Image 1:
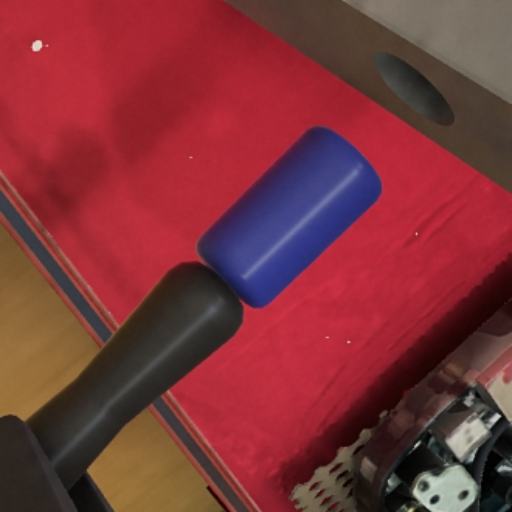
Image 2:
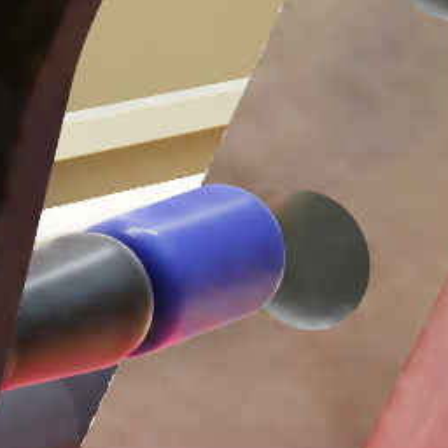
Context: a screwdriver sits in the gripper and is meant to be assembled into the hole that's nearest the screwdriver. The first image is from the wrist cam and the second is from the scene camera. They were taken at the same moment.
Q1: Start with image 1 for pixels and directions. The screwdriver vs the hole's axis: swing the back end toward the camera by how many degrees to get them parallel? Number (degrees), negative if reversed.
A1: 0
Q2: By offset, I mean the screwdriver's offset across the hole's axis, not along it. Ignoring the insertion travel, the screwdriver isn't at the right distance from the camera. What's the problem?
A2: It's too close to the camera.
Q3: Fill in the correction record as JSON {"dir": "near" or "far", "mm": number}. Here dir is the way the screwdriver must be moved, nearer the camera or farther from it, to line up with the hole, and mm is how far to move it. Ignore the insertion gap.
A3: {"dir": "far", "mm": 4}
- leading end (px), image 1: (351, 154)
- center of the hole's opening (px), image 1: (412, 89)
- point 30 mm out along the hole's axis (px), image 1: (255, 250)
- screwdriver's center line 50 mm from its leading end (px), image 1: (89, 415)
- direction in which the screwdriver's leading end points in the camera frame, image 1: [0.69, -0.71, -0.14]
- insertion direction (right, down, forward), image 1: [0.68, -0.72, -0.14]
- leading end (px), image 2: (231, 248)
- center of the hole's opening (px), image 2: (306, 260)
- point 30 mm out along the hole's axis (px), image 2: (165, 315)
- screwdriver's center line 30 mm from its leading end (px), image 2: (76, 305)
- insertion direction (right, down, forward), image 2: [0.46, -0.15, 0.87]
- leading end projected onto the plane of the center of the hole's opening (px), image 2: (288, 227)
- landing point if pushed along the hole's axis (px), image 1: (420, 84)
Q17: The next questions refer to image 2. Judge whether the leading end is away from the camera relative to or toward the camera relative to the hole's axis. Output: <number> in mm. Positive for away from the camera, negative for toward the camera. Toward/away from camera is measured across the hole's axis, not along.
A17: 1
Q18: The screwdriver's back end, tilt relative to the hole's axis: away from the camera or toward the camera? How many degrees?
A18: away, 1 degree
